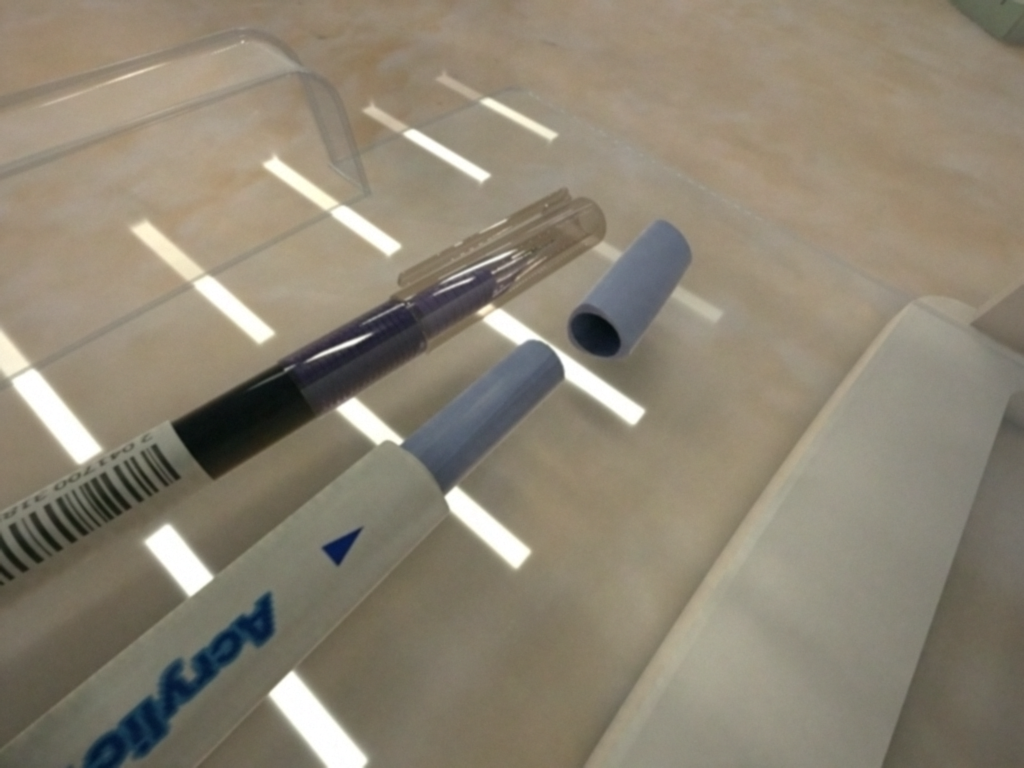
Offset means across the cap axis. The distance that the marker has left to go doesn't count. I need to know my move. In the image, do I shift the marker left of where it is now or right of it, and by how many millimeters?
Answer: Right of it, 4.0 mm
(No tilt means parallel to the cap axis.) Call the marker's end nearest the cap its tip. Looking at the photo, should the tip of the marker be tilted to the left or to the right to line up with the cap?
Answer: To the left.
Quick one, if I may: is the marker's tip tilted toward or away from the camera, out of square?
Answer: Away
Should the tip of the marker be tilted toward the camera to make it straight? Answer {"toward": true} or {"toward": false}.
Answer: {"toward": true}
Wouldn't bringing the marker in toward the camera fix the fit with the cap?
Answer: No
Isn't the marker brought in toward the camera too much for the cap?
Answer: Yes
